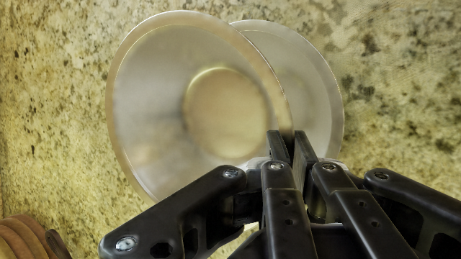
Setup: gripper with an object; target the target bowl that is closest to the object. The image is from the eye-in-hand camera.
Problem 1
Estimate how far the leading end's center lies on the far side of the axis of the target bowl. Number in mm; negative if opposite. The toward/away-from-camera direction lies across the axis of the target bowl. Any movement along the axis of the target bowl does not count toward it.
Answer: 10.6
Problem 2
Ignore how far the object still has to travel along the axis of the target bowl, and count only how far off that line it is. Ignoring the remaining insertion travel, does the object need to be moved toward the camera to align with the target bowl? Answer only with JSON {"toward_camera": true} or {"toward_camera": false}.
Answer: {"toward_camera": true}
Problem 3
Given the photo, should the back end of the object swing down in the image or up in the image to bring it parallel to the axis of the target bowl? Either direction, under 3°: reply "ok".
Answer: Up
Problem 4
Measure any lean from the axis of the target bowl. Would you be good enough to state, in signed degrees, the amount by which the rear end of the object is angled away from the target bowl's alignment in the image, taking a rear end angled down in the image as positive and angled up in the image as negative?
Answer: +5°
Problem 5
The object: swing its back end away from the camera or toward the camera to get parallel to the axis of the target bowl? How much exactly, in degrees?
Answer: 1° toward
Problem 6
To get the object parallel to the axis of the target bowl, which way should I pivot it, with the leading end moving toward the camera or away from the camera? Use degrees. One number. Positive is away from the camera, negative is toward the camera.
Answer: 1
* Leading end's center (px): [224, 115]
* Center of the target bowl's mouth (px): [245, 118]
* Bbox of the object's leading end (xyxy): [184, 63, 271, 163]
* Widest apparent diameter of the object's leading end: 102 px
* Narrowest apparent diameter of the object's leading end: 84 px
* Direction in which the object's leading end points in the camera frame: [0.51, -0.25, 0.82]
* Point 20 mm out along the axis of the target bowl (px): [231, 122]
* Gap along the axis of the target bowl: 10.2 mm
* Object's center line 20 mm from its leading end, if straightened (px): [209, 119]
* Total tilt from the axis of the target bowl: 5°
